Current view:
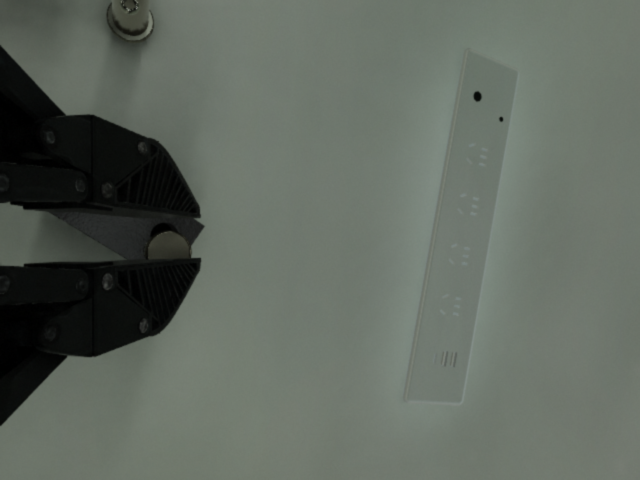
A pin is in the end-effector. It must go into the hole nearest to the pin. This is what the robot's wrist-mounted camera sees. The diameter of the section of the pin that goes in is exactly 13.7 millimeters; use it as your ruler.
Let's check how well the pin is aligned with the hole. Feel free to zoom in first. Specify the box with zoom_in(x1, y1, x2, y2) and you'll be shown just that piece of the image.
zoom_in(110, 220, 210, 320)
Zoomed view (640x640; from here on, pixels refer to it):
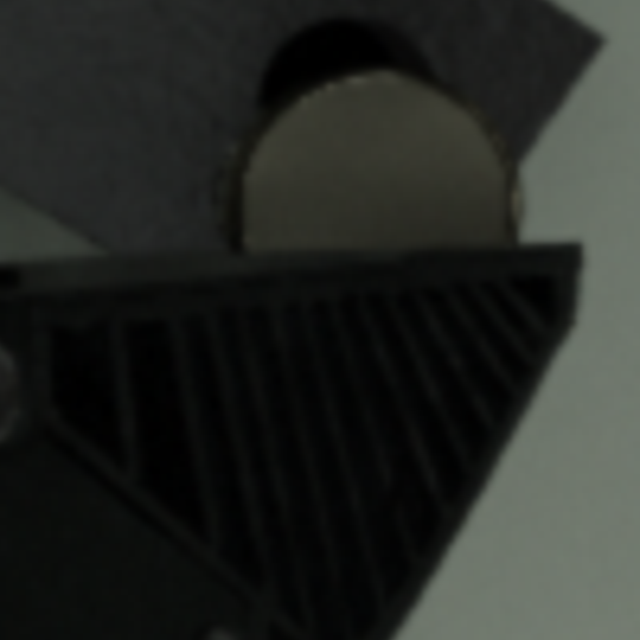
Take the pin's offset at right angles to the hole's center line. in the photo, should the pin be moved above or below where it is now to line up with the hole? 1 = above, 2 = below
1
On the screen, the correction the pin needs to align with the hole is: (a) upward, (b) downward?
(a) upward
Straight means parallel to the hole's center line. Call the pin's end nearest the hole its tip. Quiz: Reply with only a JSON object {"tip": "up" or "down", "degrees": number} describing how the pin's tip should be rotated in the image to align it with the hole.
{"tip": "up", "degrees": 3}
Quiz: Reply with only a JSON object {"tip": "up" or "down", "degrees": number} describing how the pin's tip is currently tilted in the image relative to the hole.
{"tip": "down", "degrees": 3}
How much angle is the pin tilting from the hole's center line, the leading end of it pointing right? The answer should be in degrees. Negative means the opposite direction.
-1
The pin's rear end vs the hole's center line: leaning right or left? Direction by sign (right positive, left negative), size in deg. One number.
1
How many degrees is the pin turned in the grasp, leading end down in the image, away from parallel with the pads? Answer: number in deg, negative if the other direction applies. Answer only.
0
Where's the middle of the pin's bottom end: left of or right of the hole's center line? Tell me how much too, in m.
left, 0.0043 m
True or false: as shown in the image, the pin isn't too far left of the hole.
False
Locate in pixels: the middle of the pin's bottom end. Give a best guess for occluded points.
(299, 199)
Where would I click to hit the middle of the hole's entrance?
(350, 102)
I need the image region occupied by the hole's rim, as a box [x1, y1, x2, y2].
[258, 16, 439, 188]
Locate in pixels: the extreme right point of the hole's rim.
(439, 101)
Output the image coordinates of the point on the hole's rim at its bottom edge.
(351, 188)
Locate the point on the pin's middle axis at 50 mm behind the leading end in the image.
(357, 204)
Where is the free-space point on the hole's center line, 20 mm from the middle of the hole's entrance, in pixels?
(368, 111)
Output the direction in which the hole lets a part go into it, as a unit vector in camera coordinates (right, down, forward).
[-0.38, -0.04, 0.92]
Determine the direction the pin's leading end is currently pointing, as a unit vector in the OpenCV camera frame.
[-0.40, 0.02, 0.91]
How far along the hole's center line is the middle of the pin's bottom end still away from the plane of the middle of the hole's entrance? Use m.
Can't tell exactly from nearly end-on: probably 0.0000 to 0.0100 m. A look from the side would help.
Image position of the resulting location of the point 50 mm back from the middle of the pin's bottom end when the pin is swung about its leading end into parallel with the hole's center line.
(341, 248)
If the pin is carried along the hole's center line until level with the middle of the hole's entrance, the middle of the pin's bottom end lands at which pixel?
(297, 197)
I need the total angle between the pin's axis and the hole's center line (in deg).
4°
